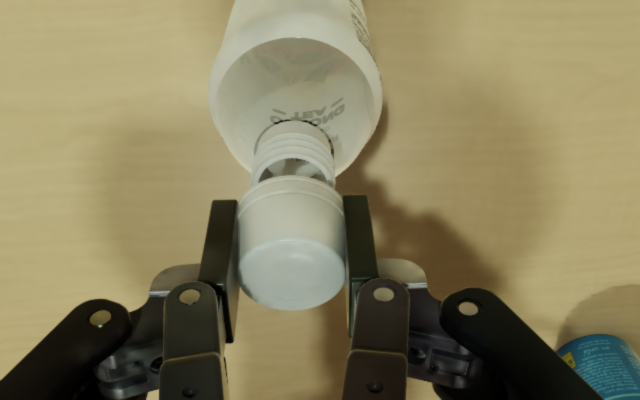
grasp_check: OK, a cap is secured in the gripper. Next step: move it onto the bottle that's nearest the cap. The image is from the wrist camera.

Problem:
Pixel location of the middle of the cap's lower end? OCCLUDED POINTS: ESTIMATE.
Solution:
(291, 217)

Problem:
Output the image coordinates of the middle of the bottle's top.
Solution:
(292, 188)

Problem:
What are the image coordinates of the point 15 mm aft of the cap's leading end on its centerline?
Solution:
(291, 255)

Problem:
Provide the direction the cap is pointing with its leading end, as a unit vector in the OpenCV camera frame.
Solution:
[-0.03, -0.68, 0.74]

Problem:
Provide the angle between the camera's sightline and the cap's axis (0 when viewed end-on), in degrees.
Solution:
44.1°

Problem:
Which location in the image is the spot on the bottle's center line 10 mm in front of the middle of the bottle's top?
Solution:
(292, 206)

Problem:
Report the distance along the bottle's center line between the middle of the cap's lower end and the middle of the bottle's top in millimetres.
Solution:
15 mm

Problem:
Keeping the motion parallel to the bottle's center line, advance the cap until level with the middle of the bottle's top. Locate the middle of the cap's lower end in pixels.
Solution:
(292, 188)

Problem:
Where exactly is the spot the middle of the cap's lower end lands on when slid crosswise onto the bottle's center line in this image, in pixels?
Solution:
(291, 216)

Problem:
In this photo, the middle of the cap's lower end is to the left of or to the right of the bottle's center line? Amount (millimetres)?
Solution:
0 mm

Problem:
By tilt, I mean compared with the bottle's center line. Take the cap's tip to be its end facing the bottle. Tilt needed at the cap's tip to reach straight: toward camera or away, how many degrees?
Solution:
Away, 8.4°

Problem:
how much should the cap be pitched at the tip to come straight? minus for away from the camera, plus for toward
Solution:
-8.4°
